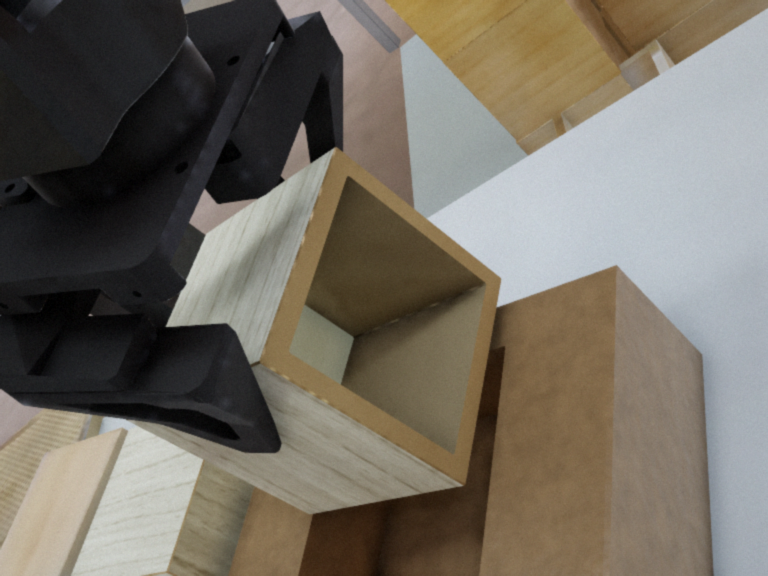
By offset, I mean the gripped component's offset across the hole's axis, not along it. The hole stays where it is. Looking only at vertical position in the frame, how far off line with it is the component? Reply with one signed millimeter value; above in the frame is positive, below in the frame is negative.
+24.6 mm

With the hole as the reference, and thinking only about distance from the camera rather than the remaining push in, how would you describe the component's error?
Further from the camera than the target

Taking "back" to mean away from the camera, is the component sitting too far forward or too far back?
too far back

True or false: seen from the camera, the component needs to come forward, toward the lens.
True

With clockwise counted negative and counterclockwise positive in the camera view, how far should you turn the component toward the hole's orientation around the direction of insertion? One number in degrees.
+3°

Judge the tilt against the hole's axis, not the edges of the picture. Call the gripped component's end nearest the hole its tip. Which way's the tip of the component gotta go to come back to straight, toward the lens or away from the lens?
Away

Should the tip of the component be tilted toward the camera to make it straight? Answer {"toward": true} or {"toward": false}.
{"toward": false}

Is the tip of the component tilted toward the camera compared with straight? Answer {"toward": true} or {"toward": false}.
{"toward": true}

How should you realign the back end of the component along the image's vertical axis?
Tilt it up

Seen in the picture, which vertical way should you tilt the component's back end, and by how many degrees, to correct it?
Up, 2°

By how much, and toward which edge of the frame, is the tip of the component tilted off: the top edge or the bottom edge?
2° toward the top edge
